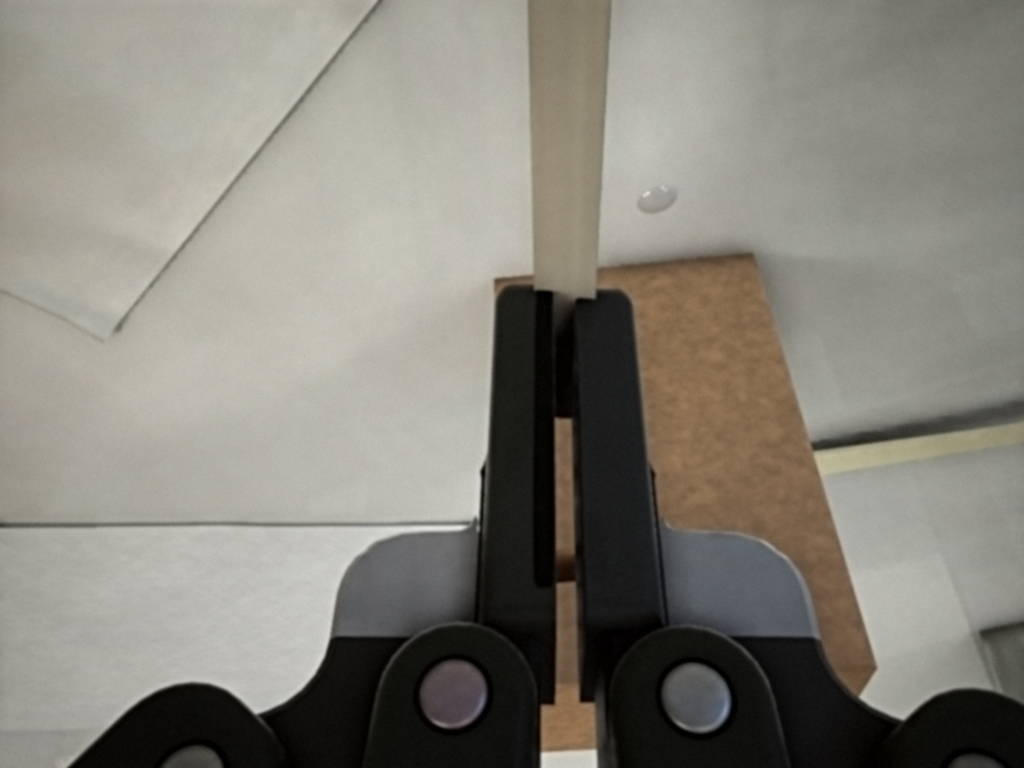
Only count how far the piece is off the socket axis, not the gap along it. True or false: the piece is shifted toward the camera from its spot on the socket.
False
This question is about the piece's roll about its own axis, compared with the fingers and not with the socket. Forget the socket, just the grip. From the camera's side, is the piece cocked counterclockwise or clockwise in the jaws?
clockwise
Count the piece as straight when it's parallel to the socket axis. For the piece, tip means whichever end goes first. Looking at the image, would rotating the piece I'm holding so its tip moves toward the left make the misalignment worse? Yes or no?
Yes
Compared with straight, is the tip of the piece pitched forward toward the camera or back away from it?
The tip is pitched forward toward the camera.
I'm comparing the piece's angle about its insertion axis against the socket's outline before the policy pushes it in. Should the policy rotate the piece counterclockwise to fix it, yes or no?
Yes.
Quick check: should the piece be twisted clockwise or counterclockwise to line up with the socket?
counterclockwise
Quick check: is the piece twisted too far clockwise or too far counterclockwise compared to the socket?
clockwise
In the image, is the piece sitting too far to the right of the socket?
Yes
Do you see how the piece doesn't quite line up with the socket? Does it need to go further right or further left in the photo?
It needs to go further left.
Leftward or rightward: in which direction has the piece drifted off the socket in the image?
Rightward
